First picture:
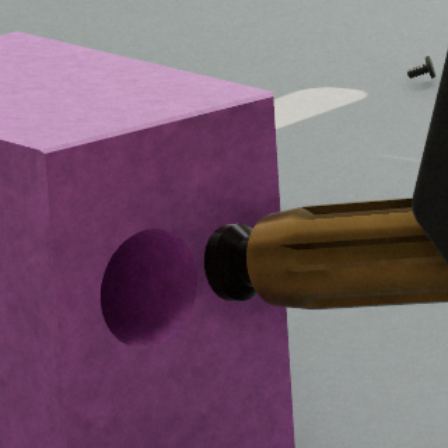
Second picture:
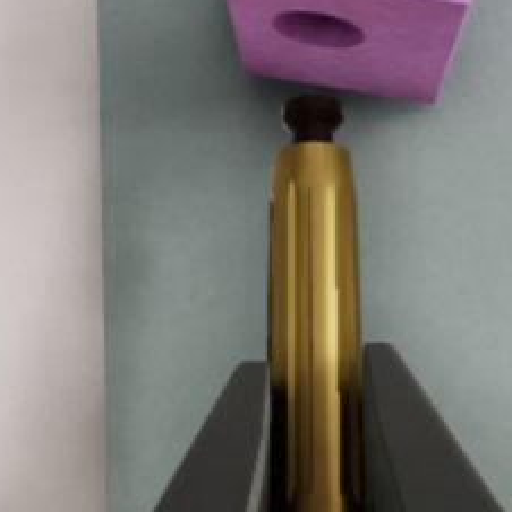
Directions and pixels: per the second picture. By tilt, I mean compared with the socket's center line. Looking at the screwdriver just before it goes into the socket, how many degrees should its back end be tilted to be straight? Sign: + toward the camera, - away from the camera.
-12°
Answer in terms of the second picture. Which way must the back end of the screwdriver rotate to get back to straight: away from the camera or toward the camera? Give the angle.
Away from the camera, 12°
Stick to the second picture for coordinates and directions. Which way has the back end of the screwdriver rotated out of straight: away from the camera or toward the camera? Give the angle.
Toward the camera, 12°
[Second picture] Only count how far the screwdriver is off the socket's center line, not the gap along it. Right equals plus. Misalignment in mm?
1 mm
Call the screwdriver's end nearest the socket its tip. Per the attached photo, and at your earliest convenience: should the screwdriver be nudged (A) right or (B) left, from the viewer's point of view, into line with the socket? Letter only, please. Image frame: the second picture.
B
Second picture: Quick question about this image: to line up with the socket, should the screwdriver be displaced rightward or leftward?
It should be displaced leftward.
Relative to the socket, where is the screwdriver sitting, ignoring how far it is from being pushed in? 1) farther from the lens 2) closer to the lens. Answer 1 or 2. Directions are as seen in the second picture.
2
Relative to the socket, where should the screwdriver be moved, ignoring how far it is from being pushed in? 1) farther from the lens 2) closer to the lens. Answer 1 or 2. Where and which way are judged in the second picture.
1
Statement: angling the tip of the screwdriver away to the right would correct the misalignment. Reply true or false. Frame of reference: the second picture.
true
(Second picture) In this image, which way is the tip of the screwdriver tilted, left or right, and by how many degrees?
Left, 10 degrees
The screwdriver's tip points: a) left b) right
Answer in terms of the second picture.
a
